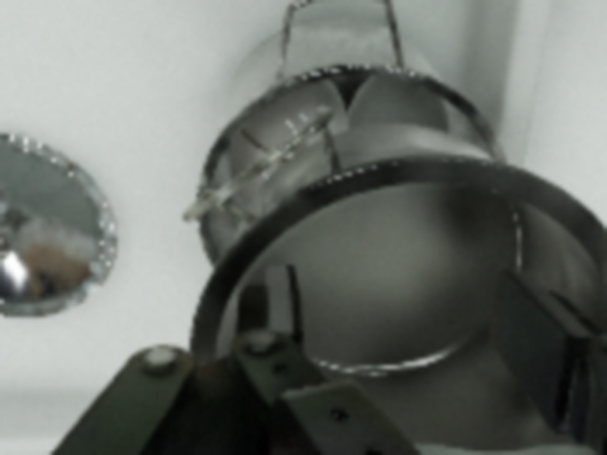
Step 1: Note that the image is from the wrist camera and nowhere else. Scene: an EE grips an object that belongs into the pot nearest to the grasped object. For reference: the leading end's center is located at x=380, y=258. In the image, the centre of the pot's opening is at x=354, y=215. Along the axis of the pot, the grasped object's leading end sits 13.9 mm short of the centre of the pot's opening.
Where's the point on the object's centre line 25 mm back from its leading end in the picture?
x=397, y=311
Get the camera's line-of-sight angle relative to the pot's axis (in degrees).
33
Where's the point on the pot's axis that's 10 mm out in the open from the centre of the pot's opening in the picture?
x=358, y=234
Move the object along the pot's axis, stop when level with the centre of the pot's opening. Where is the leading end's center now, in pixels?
x=373, y=231
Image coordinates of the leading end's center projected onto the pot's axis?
x=360, y=241
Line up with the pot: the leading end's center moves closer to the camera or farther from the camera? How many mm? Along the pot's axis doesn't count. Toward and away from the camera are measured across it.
7 mm closer
